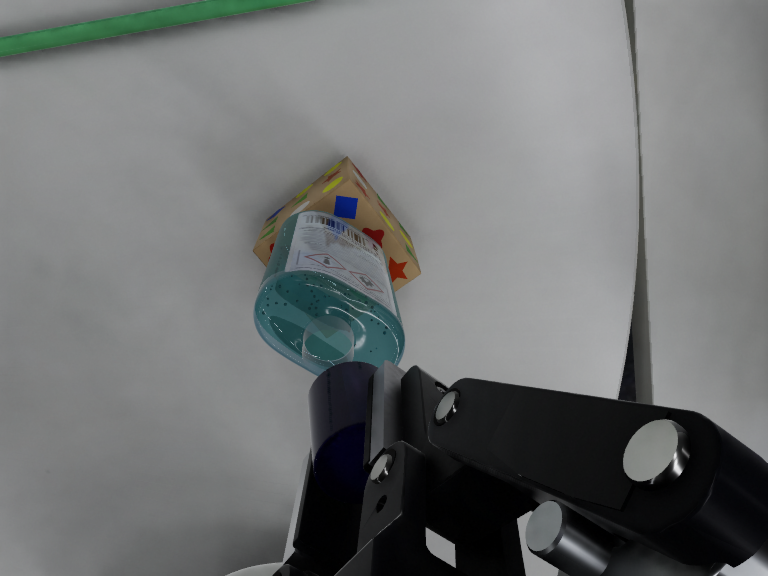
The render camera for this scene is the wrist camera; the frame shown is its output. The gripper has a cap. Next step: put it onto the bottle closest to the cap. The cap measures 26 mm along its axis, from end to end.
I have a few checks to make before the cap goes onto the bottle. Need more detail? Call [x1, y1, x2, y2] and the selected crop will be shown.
[240, 280, 500, 540]
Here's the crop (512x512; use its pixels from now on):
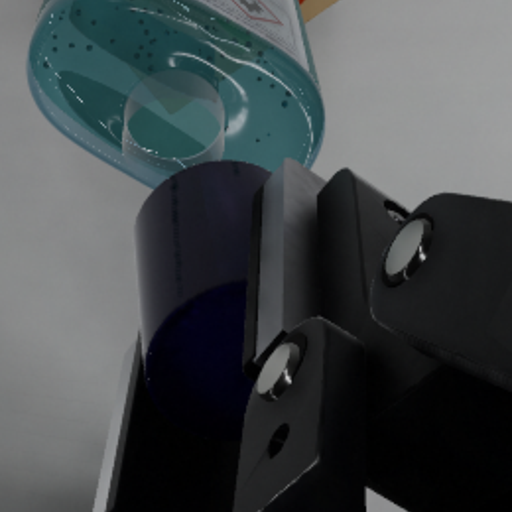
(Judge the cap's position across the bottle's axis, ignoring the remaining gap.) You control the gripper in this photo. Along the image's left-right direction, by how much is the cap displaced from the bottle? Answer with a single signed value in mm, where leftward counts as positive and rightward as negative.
-6.5 mm
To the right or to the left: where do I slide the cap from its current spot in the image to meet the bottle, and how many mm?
To the left, 6.5 mm
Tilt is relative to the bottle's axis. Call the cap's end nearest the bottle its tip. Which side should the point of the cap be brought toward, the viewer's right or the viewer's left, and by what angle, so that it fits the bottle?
The viewer's right, 6°
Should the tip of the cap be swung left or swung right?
It should be swung right.
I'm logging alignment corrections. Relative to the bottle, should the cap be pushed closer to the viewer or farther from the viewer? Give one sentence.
It should be pushed closer to the viewer.
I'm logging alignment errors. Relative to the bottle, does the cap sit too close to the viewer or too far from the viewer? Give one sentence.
It sits too far from the viewer.
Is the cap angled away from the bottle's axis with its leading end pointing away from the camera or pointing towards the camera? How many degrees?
Towards, 5°
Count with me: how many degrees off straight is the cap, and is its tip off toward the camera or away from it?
5 degrees, toward the camera.
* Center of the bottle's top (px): [172, 117]
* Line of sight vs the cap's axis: 36°
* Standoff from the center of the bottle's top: 32.3 mm
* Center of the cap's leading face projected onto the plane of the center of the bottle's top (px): [214, 126]
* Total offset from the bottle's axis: 6.6 mm
